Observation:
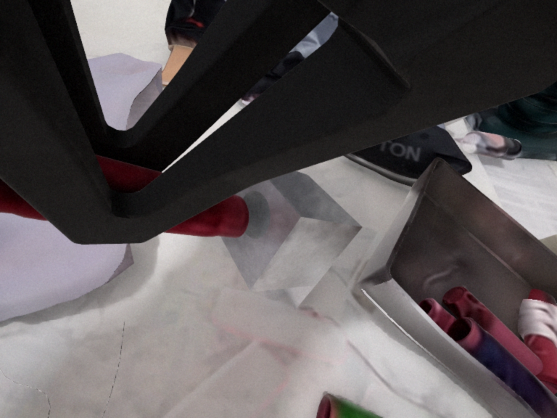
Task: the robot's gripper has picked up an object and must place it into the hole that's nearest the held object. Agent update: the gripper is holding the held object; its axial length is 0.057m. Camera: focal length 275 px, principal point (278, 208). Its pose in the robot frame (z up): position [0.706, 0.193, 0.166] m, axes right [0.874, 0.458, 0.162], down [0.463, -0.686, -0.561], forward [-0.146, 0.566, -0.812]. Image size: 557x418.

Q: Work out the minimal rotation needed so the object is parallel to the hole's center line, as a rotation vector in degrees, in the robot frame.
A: [3, -3, -1]
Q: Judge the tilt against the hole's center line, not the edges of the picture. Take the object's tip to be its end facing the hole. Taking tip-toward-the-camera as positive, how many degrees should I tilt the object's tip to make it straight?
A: 4 degrees
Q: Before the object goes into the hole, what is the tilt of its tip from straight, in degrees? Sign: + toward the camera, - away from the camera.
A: -4°
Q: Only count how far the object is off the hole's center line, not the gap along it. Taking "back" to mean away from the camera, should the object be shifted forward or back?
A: forward
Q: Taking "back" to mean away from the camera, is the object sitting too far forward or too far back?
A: too far back
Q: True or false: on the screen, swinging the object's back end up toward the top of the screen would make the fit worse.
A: True
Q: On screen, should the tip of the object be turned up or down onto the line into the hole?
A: up
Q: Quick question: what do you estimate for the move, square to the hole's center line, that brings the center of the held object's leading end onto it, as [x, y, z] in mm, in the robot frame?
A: [0.7, 0.9, 1.8]
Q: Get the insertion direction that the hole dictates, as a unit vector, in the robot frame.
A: [0.57, 0.63, -0.52]
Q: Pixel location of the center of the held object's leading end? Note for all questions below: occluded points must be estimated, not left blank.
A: (235, 216)
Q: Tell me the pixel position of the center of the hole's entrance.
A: (253, 214)
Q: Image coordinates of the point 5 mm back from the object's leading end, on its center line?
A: (222, 213)
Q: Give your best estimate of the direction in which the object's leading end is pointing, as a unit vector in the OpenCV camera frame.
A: [0.65, 0.16, 0.74]
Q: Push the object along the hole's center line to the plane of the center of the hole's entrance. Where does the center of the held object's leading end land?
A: (250, 218)
